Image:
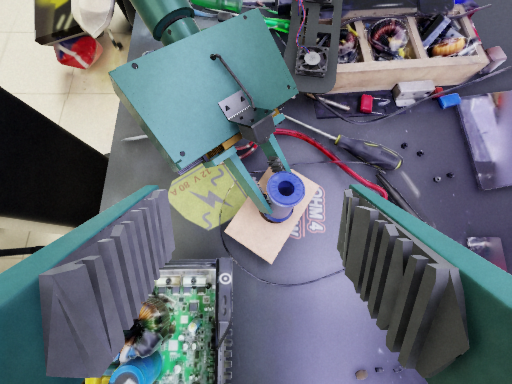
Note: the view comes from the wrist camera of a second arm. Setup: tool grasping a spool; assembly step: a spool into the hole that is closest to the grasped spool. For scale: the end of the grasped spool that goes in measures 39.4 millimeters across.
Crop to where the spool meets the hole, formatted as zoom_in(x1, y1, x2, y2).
zoom_in(220, 140, 320, 240)
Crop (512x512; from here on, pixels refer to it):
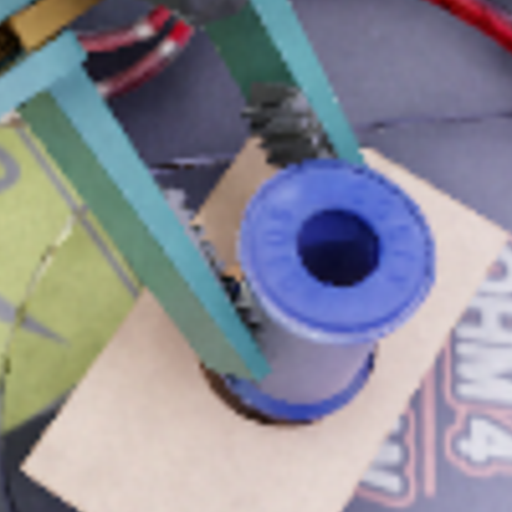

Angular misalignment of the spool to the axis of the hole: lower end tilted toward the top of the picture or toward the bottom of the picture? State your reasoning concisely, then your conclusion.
Lower end at [293, 341]
50 mm back along its center line: [338, 254]
If it were straight, that would be at [316, 290]
The difference has a component of 36.9 px toward the top of the picture
At about 4.85 px/mm, that's 36.9 / 4.85 = 7.6 mm
Its top leans asin(7.6 / 50) = 9° that way, so its lower end points toward the bottom of the picture
Answer: Down

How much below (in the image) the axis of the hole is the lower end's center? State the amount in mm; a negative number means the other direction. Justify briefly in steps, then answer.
Lower end at [293, 341], hole at [283, 338]
Gap along the axis ≈ 4.4 mm
Pushed straight in, it lands at [291, 345]
Its miss has a component of 7.3 px toward the bottom of the picture
Scale that way ≈ 4.04 px/mm
Offset = 7.3 / 4.04 = 1.8 mm
Answer: 1.8

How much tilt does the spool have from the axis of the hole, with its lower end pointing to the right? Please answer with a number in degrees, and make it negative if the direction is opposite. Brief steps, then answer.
Lower end at [293, 341]
50 mm back along its center line: [338, 254]
If it were straight, that would be at [316, 290]
The difference has a component of 23.1 px to the right
At about 5.02 px/mm, that's 23.1 / 5.02 = 4.6 mm
Its top leans asin(4.6 / 50) = 5° that way, so its lower end points to the left
Answer: -5
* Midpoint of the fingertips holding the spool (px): [305, 306]
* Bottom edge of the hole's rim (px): [285, 428]
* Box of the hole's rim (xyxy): [195, 252, 373, 427]
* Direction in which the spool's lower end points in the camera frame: [-0.09, 0.41, 0.91]
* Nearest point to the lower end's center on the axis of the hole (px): [285, 334]
